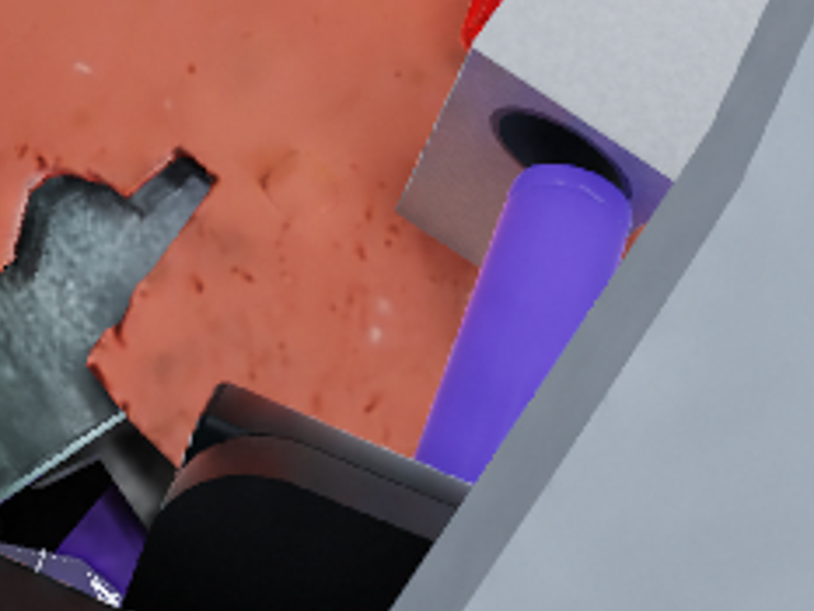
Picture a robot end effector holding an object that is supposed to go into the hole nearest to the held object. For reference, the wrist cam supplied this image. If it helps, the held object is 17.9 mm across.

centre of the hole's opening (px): [560, 159]
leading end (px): [573, 199]
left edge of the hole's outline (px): [498, 121]
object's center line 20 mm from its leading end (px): [534, 316]
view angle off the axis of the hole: 67°
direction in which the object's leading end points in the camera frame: [0.25, -0.80, 0.54]
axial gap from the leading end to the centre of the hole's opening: 2.7 mm
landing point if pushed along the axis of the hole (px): [582, 184]
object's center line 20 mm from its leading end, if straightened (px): [501, 314]
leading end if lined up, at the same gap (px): [550, 174]
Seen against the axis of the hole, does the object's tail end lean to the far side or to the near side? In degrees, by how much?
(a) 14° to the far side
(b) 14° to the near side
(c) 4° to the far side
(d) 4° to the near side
b
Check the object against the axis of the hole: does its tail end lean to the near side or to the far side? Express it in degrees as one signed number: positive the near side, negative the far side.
14
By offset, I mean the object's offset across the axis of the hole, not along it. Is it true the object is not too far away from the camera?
No
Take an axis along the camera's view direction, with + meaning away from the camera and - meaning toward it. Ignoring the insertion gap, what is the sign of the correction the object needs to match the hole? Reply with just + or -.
-
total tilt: 18°
